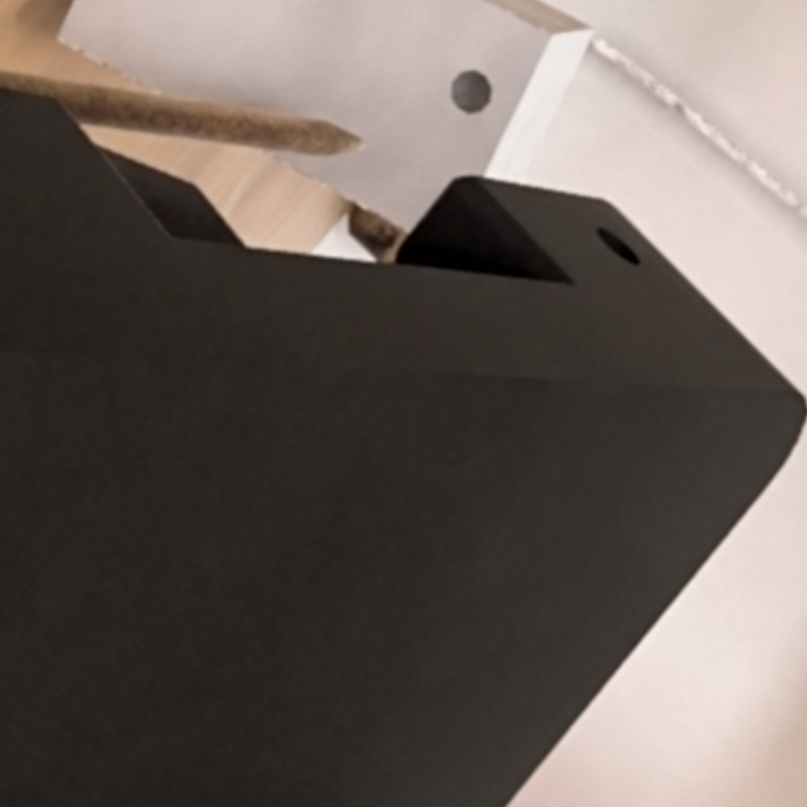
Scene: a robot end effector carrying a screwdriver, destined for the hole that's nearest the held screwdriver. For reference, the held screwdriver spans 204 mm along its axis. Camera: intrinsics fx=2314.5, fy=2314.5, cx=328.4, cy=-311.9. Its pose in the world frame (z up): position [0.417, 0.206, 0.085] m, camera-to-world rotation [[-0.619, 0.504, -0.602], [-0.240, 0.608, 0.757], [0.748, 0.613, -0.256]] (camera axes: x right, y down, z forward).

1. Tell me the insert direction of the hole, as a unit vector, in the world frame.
[-0.66, 0.75, 0.00]
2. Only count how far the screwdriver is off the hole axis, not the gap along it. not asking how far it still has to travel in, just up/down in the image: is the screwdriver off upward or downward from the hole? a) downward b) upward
a
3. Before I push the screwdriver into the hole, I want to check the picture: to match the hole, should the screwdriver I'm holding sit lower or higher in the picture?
higher
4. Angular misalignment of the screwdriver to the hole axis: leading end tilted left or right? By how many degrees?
18.4° right
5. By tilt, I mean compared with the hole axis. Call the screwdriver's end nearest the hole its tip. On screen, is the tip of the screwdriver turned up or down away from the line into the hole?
down
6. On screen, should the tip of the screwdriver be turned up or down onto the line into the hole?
up
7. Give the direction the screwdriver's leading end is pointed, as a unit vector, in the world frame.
[-0.69, 0.64, 0.33]
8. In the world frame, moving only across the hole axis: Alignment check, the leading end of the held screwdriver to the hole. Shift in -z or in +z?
+z
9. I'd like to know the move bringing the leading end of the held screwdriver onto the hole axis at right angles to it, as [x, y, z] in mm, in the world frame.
[-7.5, -6.6, 3.9]
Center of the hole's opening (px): (471, 91)
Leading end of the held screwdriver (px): (359, 144)
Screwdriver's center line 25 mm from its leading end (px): (242, 125)
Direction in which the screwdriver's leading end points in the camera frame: [0.52, 0.24, 0.82]
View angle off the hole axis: 10.0°
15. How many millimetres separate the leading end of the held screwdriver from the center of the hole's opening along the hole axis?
Can't tell exactly from nearly end-on: about 18 to 49 mm. A look from the side would help.
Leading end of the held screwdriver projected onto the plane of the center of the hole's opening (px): (399, 132)
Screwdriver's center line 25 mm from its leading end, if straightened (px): (309, 159)
